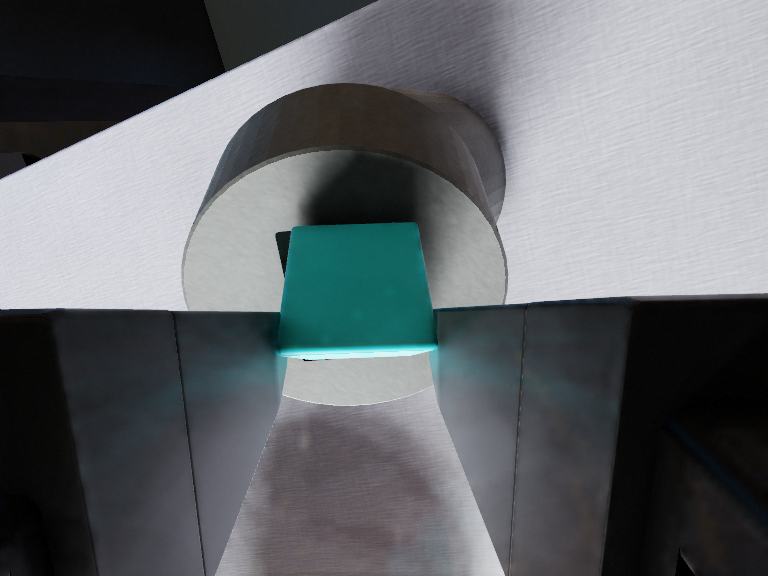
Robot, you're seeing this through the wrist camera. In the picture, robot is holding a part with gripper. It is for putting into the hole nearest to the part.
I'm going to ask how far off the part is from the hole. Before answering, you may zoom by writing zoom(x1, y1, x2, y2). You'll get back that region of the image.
zoom(160, 130, 530, 500)
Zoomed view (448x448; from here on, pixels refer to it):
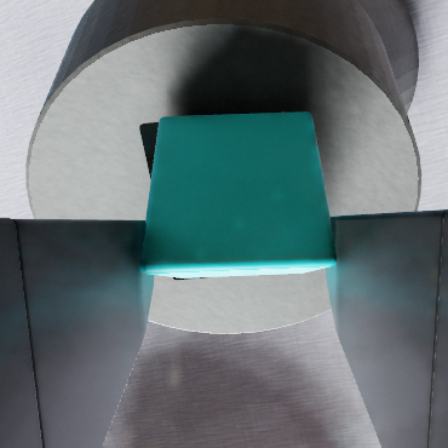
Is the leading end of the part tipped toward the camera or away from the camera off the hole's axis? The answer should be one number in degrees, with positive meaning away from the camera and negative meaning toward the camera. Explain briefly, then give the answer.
If it were straight, the part would be seen about 38° from end-on
It's seen about 39° from end-on
Its tail end leans 39 - 38 = 1° away from the camera, so its leading end points toward the camera
Answer: -1
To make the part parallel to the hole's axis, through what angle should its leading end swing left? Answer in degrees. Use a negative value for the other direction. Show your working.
Leading end at (239, 197)
30 mm back along its center line: (242, 307)
If it were straight, that would be at (238, 306)
The difference has a component of 3.5 px right
At about 5.87 px/mm, that's 3.5 / 5.87 = 0.6 mm
Its tail end leans asin(0.6 / 30) = 1° that way, so its leading end points left
Answer: -1
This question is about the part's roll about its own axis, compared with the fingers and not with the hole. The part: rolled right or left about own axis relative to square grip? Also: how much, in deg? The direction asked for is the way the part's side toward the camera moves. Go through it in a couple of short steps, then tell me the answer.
Across its leading end, its midline runs from (168, 200) to (309, 195)
Square in the fingers, that would run from (168, 199) to (309, 195)
So it's rolled about 1° left
Answer: Left, 1°
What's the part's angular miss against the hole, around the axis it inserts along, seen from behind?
4 degrees clockwise
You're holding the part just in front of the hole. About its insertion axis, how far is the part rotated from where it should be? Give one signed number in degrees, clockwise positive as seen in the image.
+4°
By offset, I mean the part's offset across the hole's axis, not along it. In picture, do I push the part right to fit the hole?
No
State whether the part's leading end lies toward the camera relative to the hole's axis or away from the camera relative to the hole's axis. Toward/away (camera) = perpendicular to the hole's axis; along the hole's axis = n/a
Toward
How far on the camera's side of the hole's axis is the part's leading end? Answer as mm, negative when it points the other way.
3.9
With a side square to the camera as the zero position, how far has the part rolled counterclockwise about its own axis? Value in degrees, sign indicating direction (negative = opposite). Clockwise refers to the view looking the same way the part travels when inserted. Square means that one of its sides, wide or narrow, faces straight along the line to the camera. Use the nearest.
1
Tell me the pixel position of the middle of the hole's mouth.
(226, 203)
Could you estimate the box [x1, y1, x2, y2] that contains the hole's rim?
[138, 111, 300, 280]
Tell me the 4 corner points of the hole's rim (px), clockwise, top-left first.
(138, 123), (289, 111), (300, 270), (172, 280)
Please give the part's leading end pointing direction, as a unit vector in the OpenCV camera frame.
[-0.05, -0.62, 0.79]
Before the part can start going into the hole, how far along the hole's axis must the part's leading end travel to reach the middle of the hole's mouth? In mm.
3.2 mm
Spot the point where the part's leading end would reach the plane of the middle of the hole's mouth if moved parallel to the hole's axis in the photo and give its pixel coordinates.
(239, 188)
